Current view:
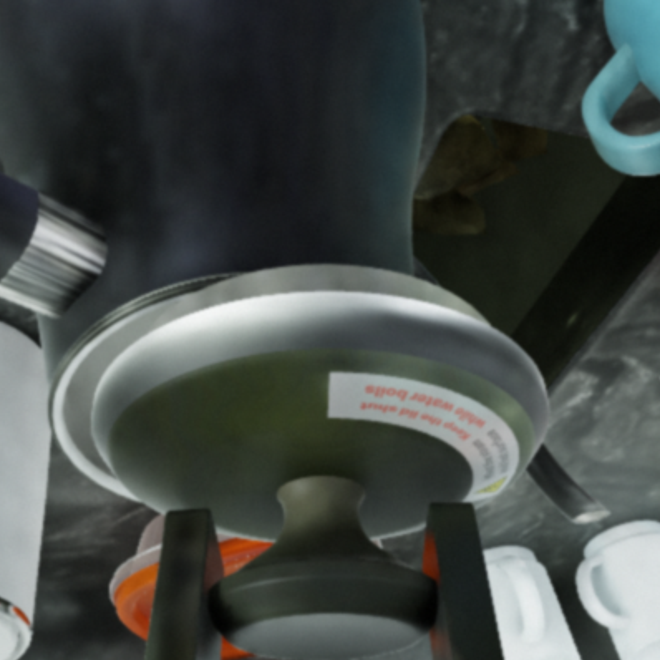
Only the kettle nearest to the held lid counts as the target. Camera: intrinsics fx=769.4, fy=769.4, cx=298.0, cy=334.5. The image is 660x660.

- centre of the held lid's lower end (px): (317, 379)
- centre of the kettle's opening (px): (244, 416)
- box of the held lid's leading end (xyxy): [134, 263, 500, 458]
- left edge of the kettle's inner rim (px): (68, 445)
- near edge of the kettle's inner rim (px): (216, 293)
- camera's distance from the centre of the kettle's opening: 16.8 cm
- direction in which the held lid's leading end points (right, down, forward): [-0.01, -0.82, 0.57]
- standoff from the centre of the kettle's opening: 8.0 mm
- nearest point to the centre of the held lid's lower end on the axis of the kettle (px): (248, 447)
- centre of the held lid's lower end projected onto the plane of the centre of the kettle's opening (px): (311, 348)
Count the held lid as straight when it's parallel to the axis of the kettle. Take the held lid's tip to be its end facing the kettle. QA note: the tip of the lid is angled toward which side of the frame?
Right
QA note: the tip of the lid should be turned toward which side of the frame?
Left
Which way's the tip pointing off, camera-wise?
Toward the camera.
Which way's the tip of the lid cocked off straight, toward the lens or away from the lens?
Toward
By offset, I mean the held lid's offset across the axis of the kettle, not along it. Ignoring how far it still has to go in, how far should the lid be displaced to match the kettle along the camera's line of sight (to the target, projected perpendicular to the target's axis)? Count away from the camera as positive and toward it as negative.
+18.9 mm
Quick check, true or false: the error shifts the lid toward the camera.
True
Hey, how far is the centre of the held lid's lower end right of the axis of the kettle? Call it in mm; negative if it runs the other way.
15.9
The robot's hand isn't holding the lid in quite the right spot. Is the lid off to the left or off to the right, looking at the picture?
It's off to the right.
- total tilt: 10 degrees
